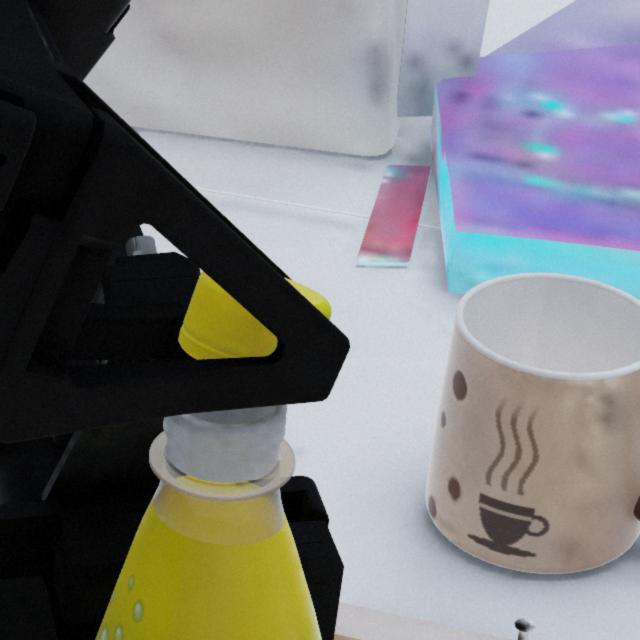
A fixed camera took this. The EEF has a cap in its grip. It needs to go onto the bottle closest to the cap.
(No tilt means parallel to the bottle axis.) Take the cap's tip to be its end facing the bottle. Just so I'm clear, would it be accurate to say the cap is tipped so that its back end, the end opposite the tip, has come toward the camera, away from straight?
No
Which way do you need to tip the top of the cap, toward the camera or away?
toward
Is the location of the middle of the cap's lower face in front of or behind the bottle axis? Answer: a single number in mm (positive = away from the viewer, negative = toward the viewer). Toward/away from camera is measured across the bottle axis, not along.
+4.4
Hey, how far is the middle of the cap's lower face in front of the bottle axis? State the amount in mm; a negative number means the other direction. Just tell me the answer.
-4.4
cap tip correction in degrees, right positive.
12
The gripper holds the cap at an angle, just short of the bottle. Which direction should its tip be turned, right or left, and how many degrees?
Right, 12 degrees
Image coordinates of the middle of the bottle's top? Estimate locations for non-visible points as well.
[226, 396]
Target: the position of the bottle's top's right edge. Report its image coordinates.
[284, 400]
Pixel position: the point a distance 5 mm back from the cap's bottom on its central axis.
[252, 340]
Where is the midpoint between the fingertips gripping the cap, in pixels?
[318, 347]
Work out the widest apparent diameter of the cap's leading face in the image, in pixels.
142 px
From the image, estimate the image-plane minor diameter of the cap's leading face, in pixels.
34 px
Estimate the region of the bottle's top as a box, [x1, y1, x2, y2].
[168, 366, 284, 427]
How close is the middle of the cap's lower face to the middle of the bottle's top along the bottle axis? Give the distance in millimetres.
6.5 mm
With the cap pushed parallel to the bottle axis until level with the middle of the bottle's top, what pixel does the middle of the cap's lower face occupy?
[243, 387]
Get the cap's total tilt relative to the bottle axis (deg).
20°
